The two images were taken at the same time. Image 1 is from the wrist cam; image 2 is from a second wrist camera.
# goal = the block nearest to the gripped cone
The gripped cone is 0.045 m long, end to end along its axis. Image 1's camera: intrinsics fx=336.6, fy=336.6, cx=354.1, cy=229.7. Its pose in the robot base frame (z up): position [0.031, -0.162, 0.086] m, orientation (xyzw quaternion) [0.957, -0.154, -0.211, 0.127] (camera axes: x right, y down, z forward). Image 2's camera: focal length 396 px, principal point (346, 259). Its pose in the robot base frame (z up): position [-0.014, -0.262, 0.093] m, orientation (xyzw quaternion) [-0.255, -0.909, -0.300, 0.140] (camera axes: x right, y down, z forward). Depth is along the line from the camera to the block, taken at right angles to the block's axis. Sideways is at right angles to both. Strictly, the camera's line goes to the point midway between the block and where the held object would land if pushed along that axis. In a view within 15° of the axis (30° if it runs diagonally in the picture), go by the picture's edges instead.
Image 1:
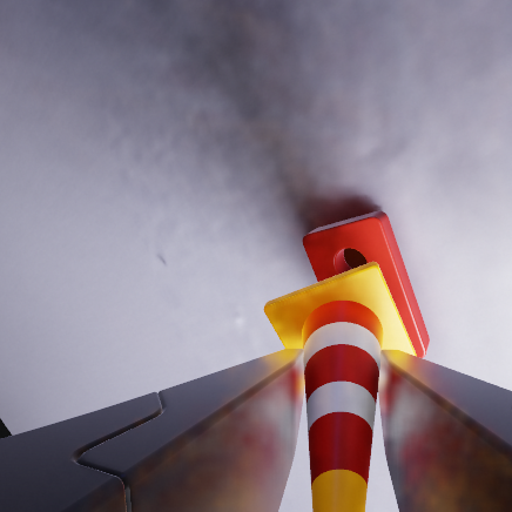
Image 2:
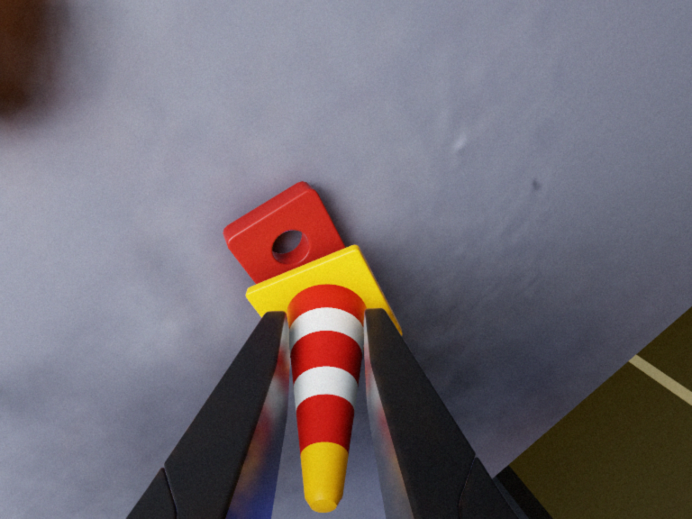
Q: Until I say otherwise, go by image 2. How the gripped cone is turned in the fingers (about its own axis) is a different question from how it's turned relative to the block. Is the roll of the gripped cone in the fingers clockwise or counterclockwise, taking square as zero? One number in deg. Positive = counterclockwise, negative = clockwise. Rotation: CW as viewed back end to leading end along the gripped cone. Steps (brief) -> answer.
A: Across its leading end, its midline runs from (276, 329) to (381, 289)
Square in the fingers, that would run from (268, 311) to (385, 308)
So it's rolled about 24° counterclockwise
Answer: 24

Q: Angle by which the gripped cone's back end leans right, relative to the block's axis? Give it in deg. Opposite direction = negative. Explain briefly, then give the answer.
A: Leading end at (327, 309)
30 mm back along its center line: (325, 420)
If it were straight, that would be at (389, 404)
The difference has a component of 61.4 px left
At about 5.7 px/mm, that's 61.4 / 5.7 = 10.8 mm
Its back end leans asin(10.8 / 30) = 21° that way, so its leading end points right
Answer: -21

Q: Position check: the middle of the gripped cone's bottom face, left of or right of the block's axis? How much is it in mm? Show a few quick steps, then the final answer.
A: Leading end at (327, 309), block at (307, 274)
Gap along the axis ≈ 16.0 mm
Pushed straight on, it lands at (305, 275)
Its miss has a component of 2.6 px left
Scale that way ≈ 3.71 px/mm
Offset = 2.6 / 3.71 = 0.7 mm
Answer: 0.7 mm left
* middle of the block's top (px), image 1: (363, 297)
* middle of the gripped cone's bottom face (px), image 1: (342, 329)
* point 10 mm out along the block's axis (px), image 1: (349, 315)
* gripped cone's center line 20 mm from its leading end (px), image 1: (341, 394)
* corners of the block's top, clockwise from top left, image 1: (298, 238), (377, 215), (429, 358), (350, 364)
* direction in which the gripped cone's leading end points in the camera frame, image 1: [-0.02, -0.32, 0.95]
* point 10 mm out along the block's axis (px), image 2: (321, 294)
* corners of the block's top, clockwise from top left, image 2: (221, 243), (313, 186), (373, 298), (303, 345)
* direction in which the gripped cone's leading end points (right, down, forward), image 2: [-0.03, -0.54, 0.84]
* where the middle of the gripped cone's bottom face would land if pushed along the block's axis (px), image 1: (365, 297)

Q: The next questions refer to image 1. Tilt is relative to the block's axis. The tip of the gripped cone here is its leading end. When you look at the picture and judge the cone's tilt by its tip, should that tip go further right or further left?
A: The tip should go further right.

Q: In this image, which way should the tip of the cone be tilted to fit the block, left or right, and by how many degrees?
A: Right, 19 degrees
